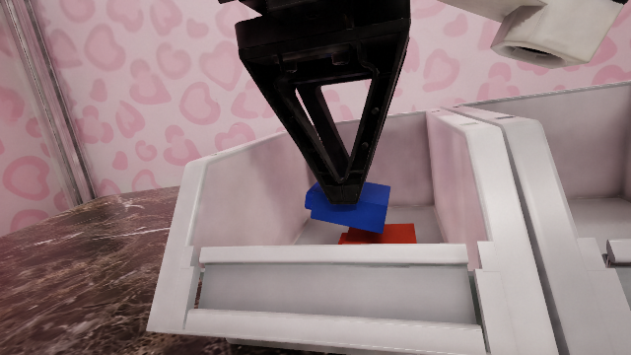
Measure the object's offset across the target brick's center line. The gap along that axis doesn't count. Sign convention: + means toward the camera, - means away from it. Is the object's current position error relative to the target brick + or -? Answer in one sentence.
The error is -.

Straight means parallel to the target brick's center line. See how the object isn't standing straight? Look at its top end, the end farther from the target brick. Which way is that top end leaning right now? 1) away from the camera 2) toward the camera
2

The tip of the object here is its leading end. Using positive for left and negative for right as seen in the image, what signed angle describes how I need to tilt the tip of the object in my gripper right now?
-14°

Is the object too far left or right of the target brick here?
left
